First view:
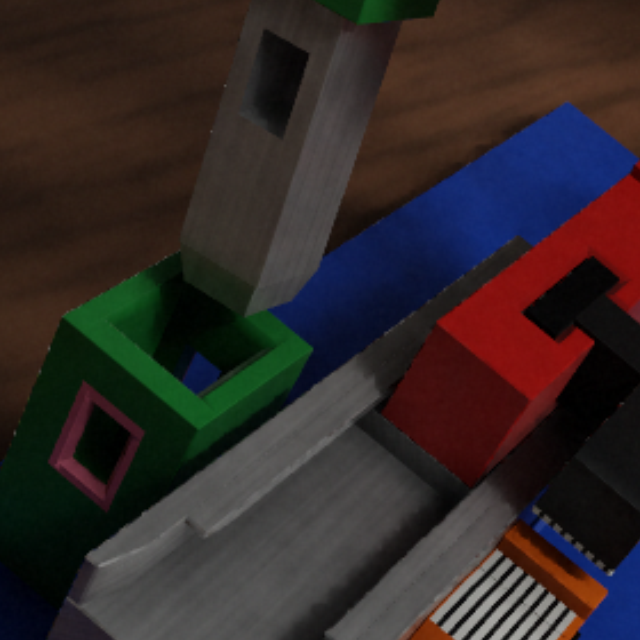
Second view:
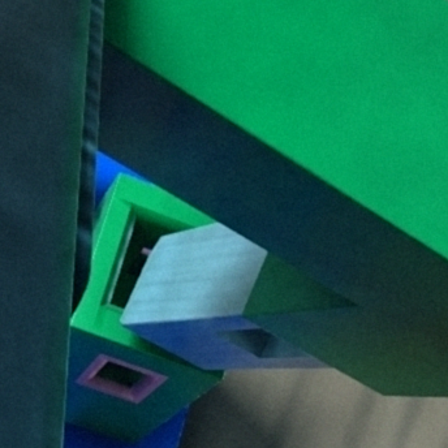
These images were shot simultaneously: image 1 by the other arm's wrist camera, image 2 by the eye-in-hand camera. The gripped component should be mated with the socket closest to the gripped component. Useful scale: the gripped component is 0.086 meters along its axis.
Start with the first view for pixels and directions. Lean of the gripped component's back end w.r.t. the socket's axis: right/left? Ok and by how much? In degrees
left, 7°
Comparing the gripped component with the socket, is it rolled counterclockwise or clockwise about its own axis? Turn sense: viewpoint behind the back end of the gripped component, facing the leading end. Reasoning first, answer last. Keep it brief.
Across its leading end, its midline runs from [206, 271] to [270, 311]
Matched to the socket, that would run from [203, 272] to [272, 310]
So it's rolled about 5° clockwise
Answer: clockwise
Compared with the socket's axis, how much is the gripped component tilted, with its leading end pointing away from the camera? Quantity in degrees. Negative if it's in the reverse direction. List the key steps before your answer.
If it were straight, the gripped component would be seen about 49° from end-on
It's seen about 63° from end-on
Its back end leans 63 - 49 = 14° away from the camera, so its leading end points toward the camera
Answer: -14
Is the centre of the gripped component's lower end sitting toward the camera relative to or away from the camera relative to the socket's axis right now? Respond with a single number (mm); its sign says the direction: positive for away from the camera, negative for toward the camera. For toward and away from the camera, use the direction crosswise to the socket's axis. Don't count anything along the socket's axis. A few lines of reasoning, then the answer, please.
The first view: leading end at [237, 291], socket at [193, 331]
The second view: leading end at [165, 305], socket at [170, 273]
Let g be the gap along the axis, d the offset away from the first view's camera, and s the offset to the right in the first view
s ≈ 3.0 mm
In the first view it looks 7.7 mm out along the axis: 0.73 g + 0.68 d - 0.01 s = 7.7
In the second view it looks -3.8 mm out along the axis: 0.43 g - 0.62 d - 0.65 s = -3.8
Solving: g = 4.7 mm, d = 6.3 mm
Answer: +6.3
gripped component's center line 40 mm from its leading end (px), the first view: [321, 30]
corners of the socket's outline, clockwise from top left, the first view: [108, 318], [187, 272], [274, 344], [200, 395]
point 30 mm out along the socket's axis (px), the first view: [268, 176]
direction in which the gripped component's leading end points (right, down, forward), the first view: [-0.38, 0.84, 0.39]
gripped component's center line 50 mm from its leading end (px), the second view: [364, 280]
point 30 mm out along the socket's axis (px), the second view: [239, 198]
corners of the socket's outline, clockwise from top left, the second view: [134, 207], [233, 245], [207, 341], [103, 304]
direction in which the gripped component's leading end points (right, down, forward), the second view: [-0.49, 0.10, 0.86]
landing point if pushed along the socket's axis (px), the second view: [156, 314]
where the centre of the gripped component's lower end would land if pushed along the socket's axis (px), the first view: [227, 313]
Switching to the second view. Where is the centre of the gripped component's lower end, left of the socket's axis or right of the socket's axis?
left
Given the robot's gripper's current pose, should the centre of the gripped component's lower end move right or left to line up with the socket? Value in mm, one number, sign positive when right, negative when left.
+2.0
